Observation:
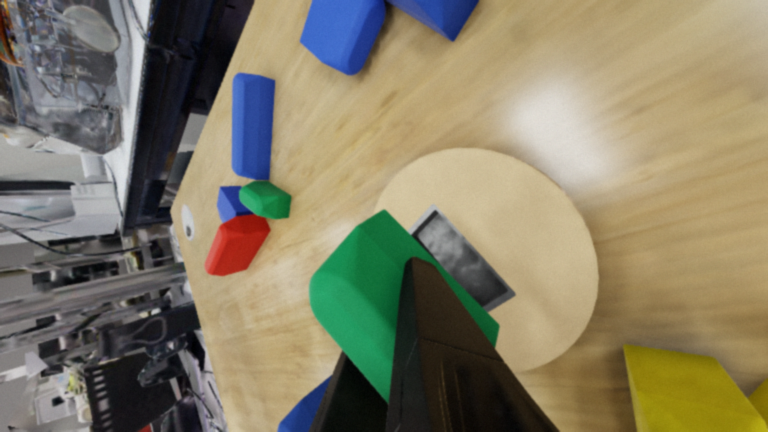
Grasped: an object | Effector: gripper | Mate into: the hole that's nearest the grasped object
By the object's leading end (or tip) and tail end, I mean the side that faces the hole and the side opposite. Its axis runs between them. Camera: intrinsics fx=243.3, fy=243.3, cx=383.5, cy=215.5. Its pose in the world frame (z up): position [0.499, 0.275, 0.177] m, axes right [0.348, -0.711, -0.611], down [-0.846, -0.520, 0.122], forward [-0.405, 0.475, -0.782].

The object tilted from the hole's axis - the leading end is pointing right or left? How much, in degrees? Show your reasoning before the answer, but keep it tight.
Leading end at (416, 282)
30 mm back along its center line: (380, 331)
If it were straight, that would be at (372, 311)
The difference has a component of 7.0 px right
At about 2.49 px/mm, that's 7.0 / 2.49 = 2.8 mm
Its tail end leans asin(2.8 / 30) = 5° that way, so its leading end points left
Answer: 5 degrees left
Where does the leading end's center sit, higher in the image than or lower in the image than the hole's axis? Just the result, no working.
higher
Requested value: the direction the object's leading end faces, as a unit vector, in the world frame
[0.16, 0.18, -0.97]
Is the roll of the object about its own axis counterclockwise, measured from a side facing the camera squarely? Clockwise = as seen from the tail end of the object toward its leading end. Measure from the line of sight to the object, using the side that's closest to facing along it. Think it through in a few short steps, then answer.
Across its leading end, its midline runs from (366, 229) to (471, 339)
Square to the camera, that would run from (361, 238) to (481, 333)
So it's rolled about 11° clockwise
Answer: no
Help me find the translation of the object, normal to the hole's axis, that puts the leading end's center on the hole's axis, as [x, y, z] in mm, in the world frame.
[-13.4, 3.9, 0.0]
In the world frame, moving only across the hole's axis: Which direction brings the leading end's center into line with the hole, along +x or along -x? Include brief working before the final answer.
Move right ≈ -9.4 mm, along [0.44, -0.90, 0.00]
Move toward the bottom of the picture ≈ 10.4 mm, along [-0.90, -0.44, 0.00]
x: -9.4 × 0.44 + 10.4 × -0.9 = -13.5 mm
Answer: -x
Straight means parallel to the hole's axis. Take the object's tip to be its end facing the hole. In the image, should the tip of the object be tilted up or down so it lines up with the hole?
down
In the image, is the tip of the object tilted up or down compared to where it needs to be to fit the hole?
up
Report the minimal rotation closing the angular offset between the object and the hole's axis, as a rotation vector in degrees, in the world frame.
[-11, 9, 0]
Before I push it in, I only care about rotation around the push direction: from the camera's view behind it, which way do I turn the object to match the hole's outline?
Counterclockwise
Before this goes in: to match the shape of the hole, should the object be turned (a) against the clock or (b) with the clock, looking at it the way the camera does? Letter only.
a
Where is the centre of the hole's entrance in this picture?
(451, 261)
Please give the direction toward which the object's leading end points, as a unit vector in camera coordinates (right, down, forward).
[0.52, -0.35, 0.78]
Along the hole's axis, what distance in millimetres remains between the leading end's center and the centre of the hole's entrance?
62.5 mm
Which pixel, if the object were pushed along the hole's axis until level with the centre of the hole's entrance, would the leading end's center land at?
(466, 249)
